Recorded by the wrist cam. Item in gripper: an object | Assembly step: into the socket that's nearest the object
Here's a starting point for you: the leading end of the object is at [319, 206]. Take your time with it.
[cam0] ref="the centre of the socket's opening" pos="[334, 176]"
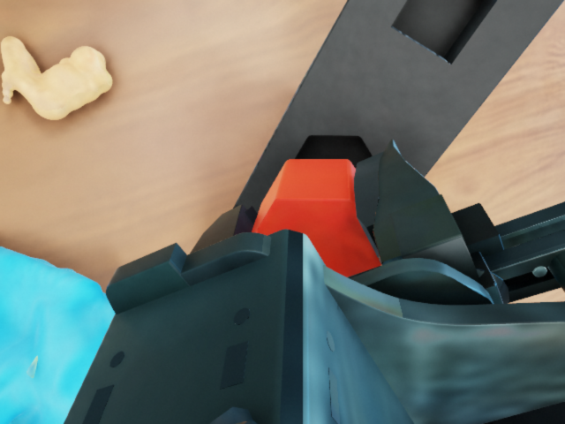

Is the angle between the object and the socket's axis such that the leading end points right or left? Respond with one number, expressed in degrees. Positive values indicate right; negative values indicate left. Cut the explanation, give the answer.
-4
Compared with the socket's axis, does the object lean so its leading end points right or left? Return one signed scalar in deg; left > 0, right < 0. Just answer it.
4
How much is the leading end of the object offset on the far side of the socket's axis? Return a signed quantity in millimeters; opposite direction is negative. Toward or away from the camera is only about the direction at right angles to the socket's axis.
-3
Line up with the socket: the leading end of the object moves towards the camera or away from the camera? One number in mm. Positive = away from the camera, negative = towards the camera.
3
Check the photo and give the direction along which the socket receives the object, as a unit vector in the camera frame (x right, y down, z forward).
[0.17, -0.44, 0.88]
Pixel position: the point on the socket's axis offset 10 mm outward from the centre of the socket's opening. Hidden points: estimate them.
[332, 187]
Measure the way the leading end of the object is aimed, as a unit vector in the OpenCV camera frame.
[0.11, -0.46, 0.88]
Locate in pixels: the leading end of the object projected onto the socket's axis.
[327, 215]
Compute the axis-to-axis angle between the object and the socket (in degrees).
4°
